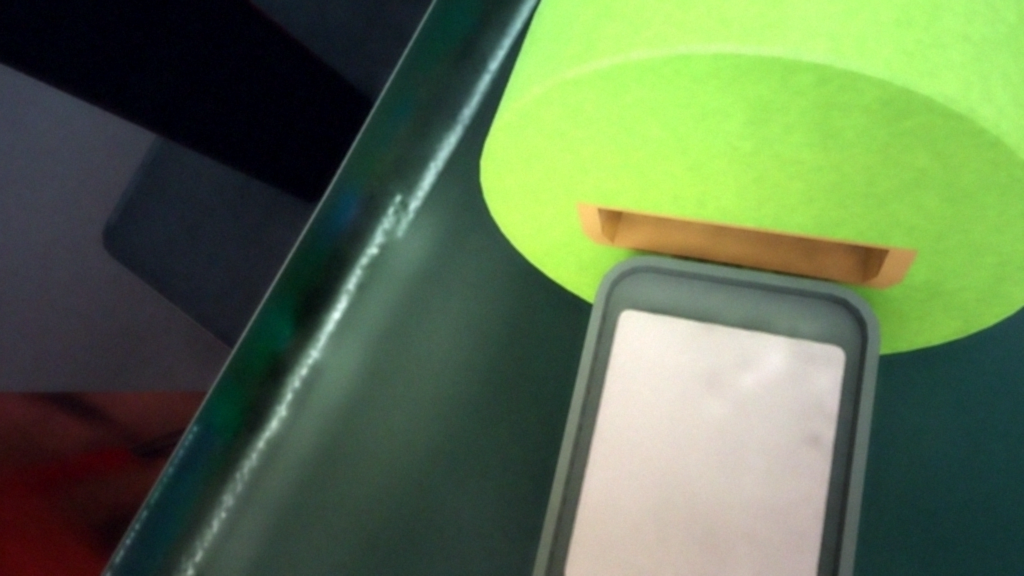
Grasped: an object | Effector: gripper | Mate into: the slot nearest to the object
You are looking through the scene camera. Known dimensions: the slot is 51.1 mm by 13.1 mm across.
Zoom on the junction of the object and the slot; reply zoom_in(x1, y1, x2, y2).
zoom_in(454, 6, 1024, 576)
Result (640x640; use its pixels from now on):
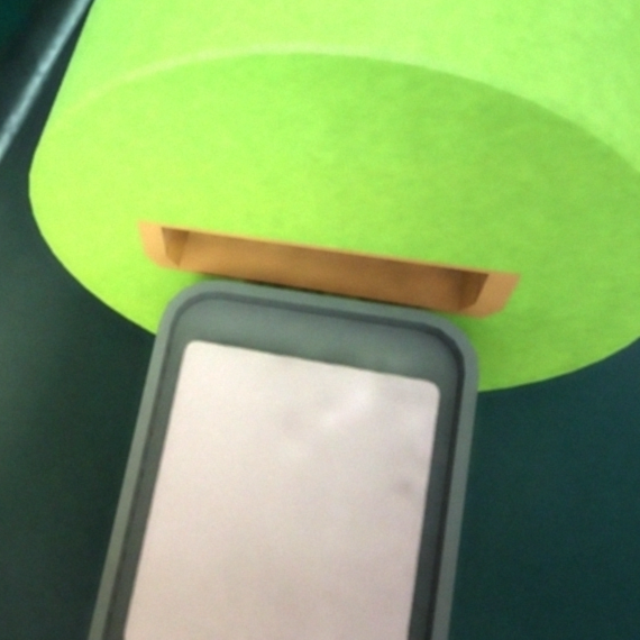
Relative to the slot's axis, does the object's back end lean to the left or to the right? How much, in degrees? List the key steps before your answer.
Leading end at [318, 305]
50 mm back along its center line: [265, 607]
If it were straight, that would be at [258, 602]
The difference has a component of 8.0 px to the right
At about 6.95 px/mm, that's 8.0 / 6.95 = 1.2 mm
Its back end leans asin(1.2 / 50) = 1° that way, so its leading end points to the left
Answer: Right, 1 degree
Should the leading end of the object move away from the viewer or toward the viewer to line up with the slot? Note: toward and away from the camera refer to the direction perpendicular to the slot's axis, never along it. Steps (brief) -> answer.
Leading end at [318, 305], slot at [313, 269]
Gap along the axis ≈ 3.9 mm
Pushed straight in, it lands at [321, 285]
Its miss has a component of 14.7 px away from the viewer
Scale that way ≈ 2.95 px/mm
Offset = 14.7 / 2.95 = 5.0 mm
Answer: Toward
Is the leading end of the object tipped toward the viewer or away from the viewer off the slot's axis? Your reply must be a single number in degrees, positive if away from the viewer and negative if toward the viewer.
-10
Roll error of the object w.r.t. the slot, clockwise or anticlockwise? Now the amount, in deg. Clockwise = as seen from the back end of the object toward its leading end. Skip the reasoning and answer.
Clockwise, 1 degree
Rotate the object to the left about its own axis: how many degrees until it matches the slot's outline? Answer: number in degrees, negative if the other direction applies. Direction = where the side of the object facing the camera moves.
1
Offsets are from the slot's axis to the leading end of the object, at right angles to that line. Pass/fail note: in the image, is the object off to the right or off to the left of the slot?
Off to the right
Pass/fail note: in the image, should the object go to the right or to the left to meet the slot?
To the left
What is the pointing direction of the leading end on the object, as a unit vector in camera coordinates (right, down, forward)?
[0.24, -0.94, 0.24]
